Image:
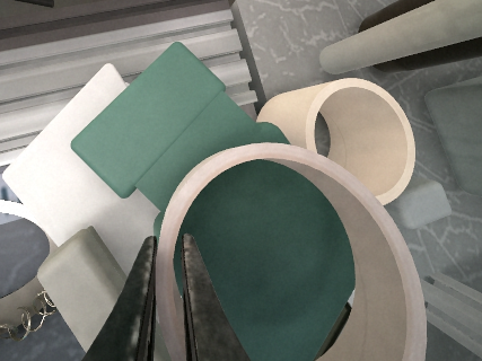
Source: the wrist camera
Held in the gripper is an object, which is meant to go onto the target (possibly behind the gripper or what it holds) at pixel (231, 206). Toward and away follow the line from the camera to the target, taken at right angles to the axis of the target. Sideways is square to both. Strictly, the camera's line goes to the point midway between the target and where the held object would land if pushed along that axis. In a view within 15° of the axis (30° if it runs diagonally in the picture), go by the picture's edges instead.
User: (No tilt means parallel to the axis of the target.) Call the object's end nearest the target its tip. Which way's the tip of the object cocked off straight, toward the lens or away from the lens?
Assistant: Away
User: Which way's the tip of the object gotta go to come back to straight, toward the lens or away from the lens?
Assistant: Toward
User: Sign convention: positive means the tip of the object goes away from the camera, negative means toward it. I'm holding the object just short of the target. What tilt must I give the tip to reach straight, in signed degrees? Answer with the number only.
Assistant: -11
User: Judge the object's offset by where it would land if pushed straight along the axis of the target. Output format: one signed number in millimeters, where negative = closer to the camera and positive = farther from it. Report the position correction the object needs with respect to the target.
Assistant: -16.3
